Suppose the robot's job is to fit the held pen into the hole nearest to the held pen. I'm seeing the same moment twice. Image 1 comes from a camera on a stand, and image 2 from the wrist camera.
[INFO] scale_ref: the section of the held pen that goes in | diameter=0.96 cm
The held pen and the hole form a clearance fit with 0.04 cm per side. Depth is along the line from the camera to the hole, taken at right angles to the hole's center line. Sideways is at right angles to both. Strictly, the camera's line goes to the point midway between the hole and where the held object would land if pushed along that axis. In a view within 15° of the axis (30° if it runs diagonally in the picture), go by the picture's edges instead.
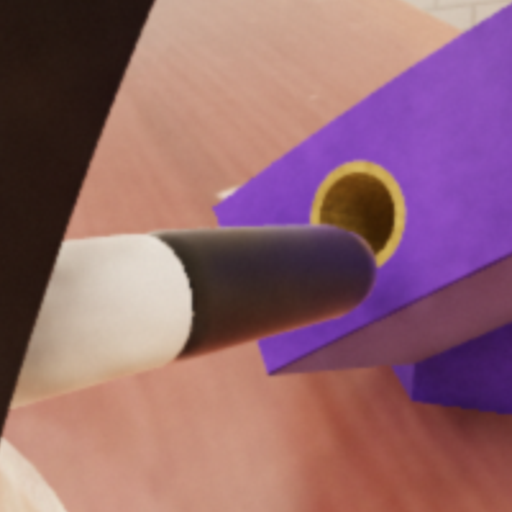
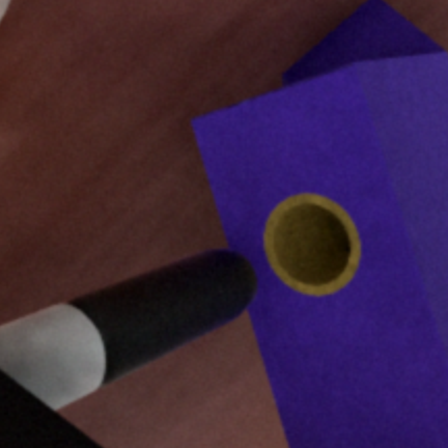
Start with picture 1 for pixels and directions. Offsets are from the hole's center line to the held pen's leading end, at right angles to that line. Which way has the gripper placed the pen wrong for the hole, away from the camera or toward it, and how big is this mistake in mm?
Toward the camera, 5.1 mm.

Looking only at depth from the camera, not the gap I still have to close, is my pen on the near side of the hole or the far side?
It's on the near side.

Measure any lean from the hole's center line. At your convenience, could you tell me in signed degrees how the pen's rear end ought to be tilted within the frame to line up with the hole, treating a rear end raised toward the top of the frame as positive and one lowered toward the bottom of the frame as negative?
+6°

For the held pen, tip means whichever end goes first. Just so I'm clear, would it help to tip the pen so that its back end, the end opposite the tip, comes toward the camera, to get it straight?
No
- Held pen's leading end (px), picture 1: (348, 268)
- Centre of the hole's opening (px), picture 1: (355, 217)
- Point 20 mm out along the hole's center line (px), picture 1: (232, 195)
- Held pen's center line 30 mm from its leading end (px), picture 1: (134, 303)
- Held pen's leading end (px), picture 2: (236, 277)
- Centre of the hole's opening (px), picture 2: (310, 244)
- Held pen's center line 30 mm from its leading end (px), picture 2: (66, 351)
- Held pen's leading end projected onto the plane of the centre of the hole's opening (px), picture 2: (262, 265)
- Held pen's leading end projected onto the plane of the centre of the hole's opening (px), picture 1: (386, 272)

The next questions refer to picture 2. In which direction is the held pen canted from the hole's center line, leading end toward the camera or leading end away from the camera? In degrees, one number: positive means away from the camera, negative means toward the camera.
-9

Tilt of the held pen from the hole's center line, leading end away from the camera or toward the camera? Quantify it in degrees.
Toward, 9°
